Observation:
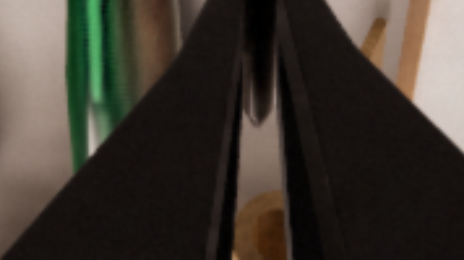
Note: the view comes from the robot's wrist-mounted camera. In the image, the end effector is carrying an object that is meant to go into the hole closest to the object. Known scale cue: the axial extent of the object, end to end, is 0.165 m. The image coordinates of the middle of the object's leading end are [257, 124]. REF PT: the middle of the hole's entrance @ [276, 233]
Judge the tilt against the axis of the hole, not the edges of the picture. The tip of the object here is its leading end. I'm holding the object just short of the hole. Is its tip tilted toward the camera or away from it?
Toward the camera.
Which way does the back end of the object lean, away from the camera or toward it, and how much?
Away from the camera, 6 degrees.
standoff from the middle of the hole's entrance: 21.9 mm
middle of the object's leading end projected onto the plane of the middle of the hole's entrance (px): [256, 199]
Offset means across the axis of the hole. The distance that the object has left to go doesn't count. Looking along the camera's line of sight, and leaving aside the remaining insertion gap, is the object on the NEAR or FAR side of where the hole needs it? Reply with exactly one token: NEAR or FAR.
FAR
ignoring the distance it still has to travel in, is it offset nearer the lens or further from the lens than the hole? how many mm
further from the lens, 6.8 mm
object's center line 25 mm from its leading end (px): [259, 14]
